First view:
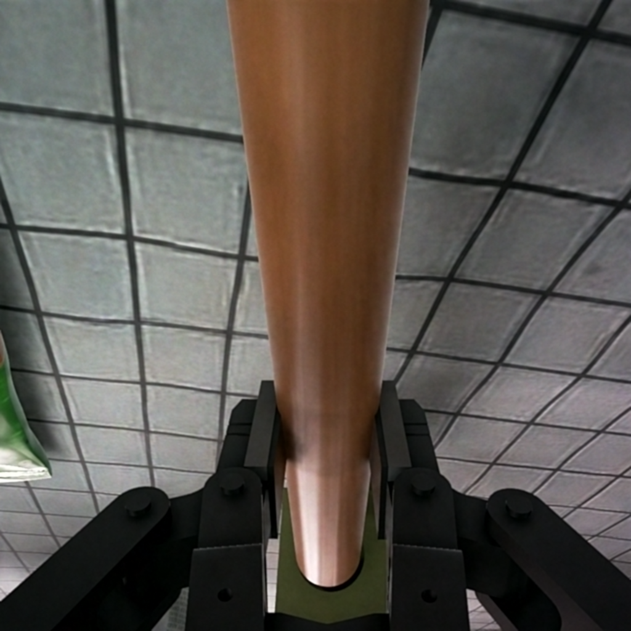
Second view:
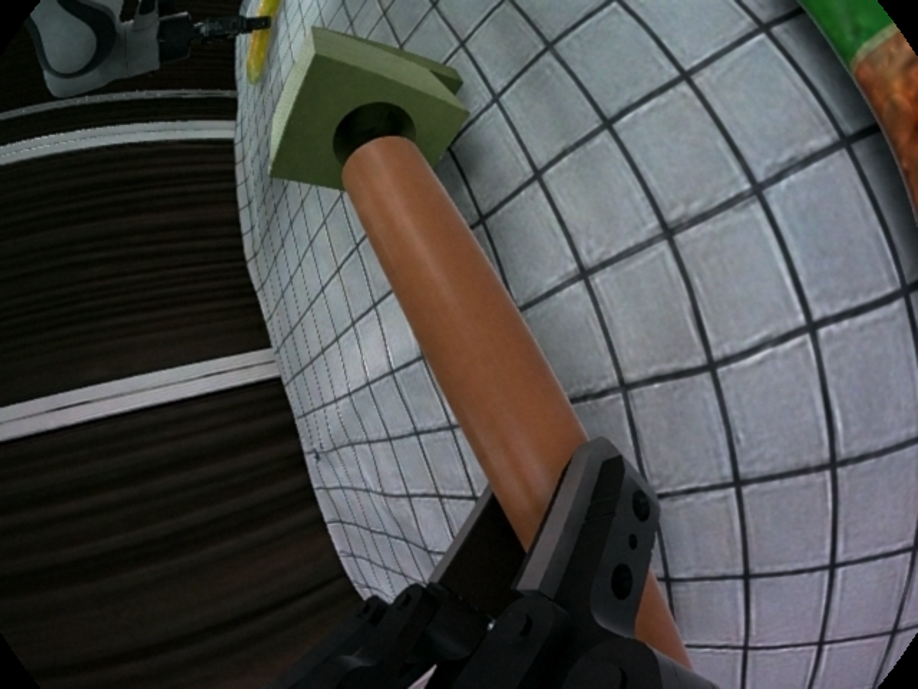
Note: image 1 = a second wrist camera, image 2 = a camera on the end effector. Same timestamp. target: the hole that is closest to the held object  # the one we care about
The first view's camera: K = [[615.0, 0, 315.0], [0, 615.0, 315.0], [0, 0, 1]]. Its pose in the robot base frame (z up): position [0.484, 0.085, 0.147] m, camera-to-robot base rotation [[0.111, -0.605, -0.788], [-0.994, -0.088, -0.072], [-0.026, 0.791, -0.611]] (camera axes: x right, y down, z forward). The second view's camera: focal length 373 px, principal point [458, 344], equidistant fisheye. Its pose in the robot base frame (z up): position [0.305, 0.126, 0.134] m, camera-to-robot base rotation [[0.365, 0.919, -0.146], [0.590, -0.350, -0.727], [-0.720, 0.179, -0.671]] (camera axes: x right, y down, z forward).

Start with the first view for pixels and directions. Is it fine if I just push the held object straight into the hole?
Not yet. Swing the held object's back end 7° to the left and 13° toward the bottom of the picture, pivoting on its leading end. Then push it straight in.
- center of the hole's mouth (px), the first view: [330, 554]
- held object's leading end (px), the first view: [328, 553]
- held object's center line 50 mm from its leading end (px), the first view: [328, 506]
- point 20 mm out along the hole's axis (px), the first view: [324, 550]
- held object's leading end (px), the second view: [380, 166]
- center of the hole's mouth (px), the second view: [374, 140]
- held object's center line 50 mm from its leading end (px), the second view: [450, 295]
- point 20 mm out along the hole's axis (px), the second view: [386, 167]
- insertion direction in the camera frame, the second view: [-0.34, -0.82, 0.46]
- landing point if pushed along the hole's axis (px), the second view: [370, 142]
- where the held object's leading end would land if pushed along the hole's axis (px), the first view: [333, 557]
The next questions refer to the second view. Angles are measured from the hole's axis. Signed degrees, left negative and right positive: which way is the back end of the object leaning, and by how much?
+5°
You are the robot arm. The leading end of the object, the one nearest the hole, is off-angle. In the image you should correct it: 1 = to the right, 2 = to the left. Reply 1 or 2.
1
